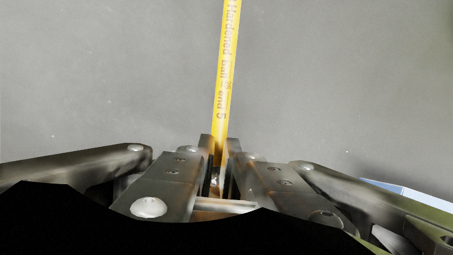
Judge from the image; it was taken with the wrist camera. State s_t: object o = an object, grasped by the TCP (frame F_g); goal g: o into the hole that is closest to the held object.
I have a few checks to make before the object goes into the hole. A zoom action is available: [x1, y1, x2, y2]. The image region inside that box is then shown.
[160, 130, 260, 230]
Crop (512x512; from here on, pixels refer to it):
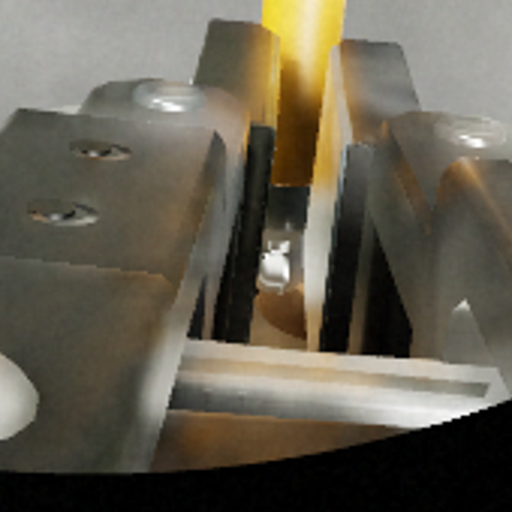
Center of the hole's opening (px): [303, 310]
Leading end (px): [274, 286]
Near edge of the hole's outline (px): [295, 337]
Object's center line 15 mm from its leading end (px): [289, 137]
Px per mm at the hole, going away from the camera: 5.7
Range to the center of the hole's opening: 15.1 cm
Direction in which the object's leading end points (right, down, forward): [-0.10, 0.98, 0.16]
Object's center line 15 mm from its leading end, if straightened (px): [314, 155]
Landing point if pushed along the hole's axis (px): [270, 299]
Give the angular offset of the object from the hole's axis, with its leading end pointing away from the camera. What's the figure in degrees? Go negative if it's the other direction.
-11
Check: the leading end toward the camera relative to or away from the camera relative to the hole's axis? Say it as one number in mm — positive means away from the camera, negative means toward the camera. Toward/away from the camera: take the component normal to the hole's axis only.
0.0
